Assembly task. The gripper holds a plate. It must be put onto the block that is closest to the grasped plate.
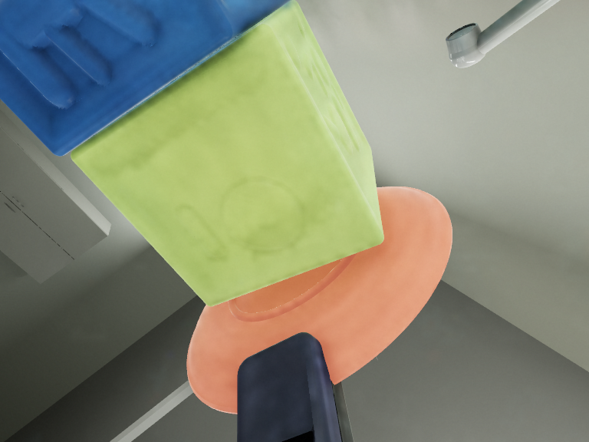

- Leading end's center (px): (291, 256)
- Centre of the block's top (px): (298, 222)
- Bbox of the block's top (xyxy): [207, 151, 388, 310]
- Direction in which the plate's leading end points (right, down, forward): [-0.54, -0.77, -0.34]
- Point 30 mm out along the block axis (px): (341, 286)
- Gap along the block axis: 10 mm
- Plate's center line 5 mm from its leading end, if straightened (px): (299, 266)
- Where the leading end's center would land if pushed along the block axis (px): (276, 234)
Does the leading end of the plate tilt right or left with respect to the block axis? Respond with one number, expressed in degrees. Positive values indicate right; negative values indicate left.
-1
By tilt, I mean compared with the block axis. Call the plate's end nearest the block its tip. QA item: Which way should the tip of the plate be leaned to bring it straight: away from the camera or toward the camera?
The tip should be leaned 7° toward the camera.
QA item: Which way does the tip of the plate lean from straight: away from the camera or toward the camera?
The tip leans 7° away from the camera.
